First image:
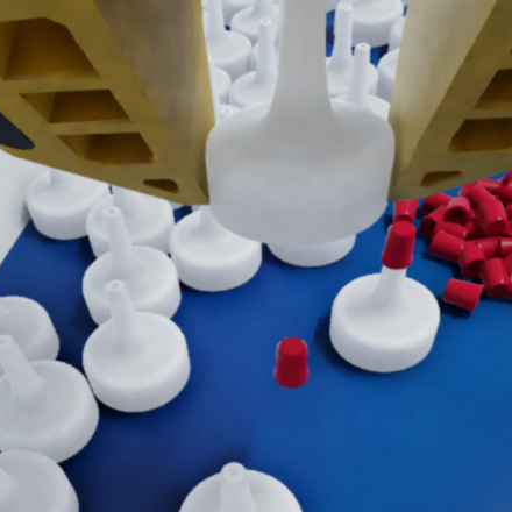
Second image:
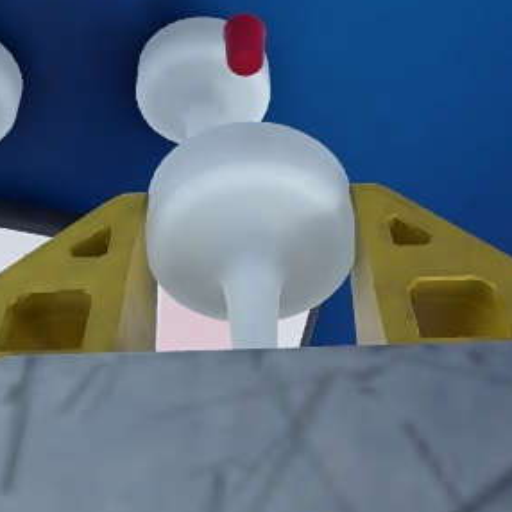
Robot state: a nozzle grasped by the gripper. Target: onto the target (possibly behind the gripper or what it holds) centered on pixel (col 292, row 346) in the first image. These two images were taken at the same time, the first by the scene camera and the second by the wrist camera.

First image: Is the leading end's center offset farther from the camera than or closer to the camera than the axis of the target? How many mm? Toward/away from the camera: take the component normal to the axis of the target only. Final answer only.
2 mm farther

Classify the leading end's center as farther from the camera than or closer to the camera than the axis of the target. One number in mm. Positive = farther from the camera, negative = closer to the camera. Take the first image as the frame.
2

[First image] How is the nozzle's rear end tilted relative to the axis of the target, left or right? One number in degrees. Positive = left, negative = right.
-0.5

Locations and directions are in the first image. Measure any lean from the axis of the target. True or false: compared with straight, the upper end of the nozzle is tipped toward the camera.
False

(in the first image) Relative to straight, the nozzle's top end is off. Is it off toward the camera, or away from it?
away
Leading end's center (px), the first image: (296, 197)
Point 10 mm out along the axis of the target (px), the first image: (293, 315)
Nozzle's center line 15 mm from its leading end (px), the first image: (300, 108)
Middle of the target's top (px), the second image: (245, 64)
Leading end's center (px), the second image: (249, 205)
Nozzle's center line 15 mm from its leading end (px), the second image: (251, 271)
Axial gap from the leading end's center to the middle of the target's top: 38 mm
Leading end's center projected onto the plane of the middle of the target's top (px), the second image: (244, 58)
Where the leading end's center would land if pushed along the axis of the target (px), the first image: (292, 341)

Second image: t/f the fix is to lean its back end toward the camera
false
